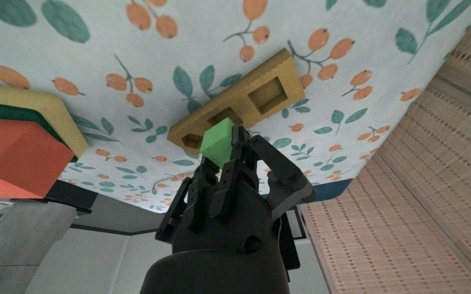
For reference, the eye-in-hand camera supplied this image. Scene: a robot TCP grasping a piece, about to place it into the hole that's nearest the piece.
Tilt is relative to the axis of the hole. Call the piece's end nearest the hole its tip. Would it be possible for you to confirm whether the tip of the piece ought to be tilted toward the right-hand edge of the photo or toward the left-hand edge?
It ought to be tilted toward the left-hand edge.

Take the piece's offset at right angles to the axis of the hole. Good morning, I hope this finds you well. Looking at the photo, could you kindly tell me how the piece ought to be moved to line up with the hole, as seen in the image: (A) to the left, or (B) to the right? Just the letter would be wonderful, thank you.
B

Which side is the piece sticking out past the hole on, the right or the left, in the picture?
left

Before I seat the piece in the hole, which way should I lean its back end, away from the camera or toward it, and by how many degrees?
Away from the camera, by 12 degrees.

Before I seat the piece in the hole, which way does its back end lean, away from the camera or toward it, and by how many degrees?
Toward the camera, by 12 degrees.
